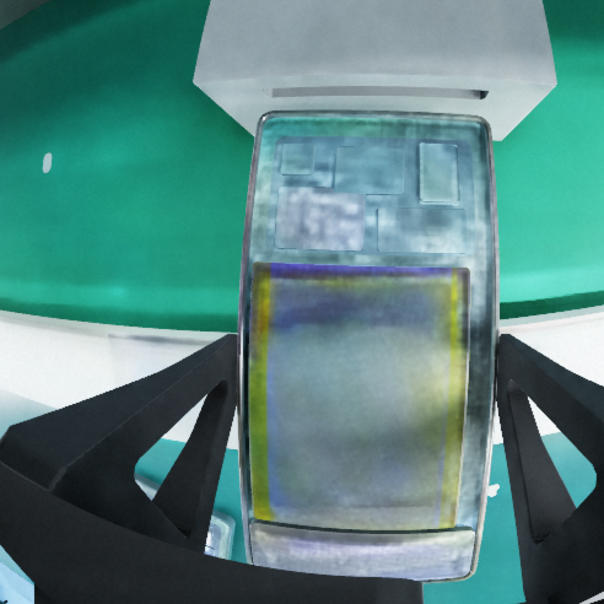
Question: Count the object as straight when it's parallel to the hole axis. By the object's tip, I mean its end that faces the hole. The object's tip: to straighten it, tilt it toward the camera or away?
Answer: Toward, by 8°.
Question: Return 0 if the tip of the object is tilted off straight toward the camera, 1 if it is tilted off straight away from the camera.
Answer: 1
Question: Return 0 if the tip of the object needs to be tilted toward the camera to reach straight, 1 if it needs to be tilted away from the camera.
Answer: 0
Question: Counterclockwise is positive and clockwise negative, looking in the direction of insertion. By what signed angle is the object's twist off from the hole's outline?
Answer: -2°
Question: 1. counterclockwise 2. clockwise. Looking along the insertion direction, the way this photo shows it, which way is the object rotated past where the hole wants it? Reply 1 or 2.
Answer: 2
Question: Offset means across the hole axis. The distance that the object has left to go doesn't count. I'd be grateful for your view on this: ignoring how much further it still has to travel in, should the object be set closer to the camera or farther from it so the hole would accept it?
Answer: farther
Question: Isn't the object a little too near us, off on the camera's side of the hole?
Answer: Yes
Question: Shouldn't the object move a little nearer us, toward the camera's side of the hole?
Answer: No
